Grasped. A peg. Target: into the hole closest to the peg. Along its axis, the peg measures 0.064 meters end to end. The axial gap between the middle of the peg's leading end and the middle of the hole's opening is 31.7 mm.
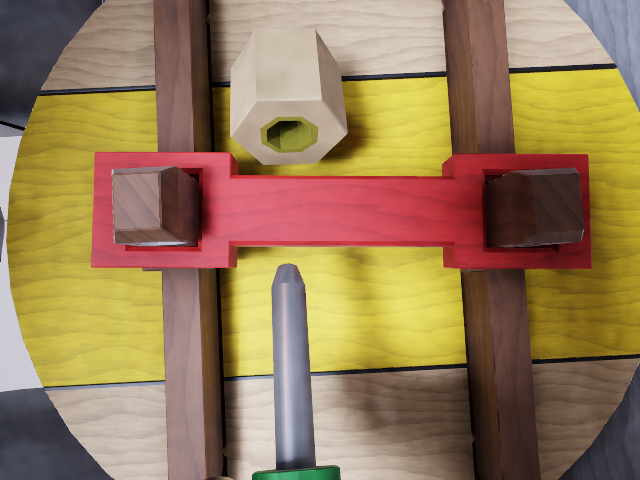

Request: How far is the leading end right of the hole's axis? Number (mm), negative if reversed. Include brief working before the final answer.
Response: Leading end at [287, 266], hole at [289, 135]
Gap along the axis ≈ 31.7 mm
Pushed straight in, it lands at [281, 143]
Its miss has a component of 8.2 px left
Scale that way ≈ 4.21 px/mm
Offset = 8.2 / 4.21 = 1.9 mm
Answer: -1.9
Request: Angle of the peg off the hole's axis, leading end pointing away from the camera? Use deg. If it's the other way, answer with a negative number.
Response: 0
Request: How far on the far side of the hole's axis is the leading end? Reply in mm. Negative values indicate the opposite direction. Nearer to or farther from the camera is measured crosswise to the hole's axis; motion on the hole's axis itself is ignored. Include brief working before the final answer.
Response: Leading end at [287, 266], hole at [289, 135]
Gap along the axis ≈ 31.7 mm
Pushed straight in, it lands at [281, 143]
Its miss has a component of 7.7 px away from the camera
Scale that way ≈ 2.6 px/mm
Offset = 7.7 / 2.6 = 3.0 mm
Answer: 3.0
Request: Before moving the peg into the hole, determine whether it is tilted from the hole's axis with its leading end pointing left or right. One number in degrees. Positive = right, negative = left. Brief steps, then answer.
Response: Leading end at [287, 266]
30 mm back along its center line: [293, 417]
If it were straight, that would be at [294, 417]
The difference has a component of 0.4 px left
At about 5.43 px/mm, that's 0.4 / 5.43 = 0.1 mm
Its back end leans asin(0.1 / 30) = 0° that way
Answer: 0
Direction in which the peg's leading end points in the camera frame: [-0.07, -0.91, 0.41]
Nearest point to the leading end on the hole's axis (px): [296, 260]
